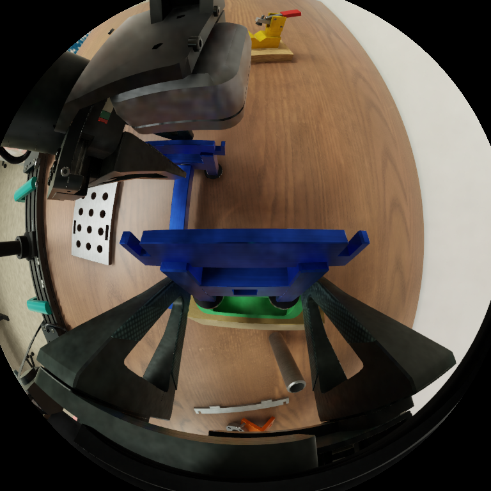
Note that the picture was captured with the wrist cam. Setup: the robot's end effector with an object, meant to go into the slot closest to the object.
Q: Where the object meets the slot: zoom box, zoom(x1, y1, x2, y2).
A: zoom(130, 120, 340, 330)
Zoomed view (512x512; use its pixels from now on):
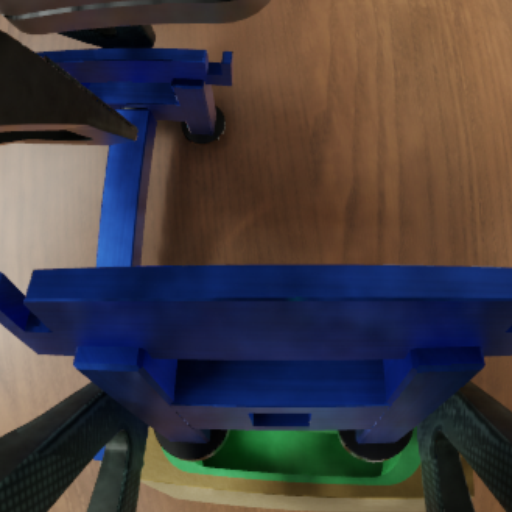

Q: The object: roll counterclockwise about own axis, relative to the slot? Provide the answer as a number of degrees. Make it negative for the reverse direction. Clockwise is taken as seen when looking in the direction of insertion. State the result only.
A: 4

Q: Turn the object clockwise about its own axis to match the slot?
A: yes

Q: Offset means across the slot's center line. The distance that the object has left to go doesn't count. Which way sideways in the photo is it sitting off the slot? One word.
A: left

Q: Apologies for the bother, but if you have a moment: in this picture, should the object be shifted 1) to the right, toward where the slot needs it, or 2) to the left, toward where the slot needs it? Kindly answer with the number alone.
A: 1

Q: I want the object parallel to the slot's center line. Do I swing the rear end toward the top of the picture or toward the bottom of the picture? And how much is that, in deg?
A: 4 degrees up

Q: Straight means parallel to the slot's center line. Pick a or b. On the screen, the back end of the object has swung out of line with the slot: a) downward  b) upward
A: a

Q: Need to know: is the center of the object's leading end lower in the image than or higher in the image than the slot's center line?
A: lower

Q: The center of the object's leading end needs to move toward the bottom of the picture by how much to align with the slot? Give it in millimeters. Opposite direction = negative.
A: -2.9
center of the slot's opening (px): (291, 438)
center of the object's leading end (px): (283, 426)
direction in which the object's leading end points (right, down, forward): [0.02, 0.46, 0.89]
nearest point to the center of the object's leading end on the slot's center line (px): (290, 416)
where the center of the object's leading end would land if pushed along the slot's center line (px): (285, 446)
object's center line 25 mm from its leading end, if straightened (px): (280, 397)
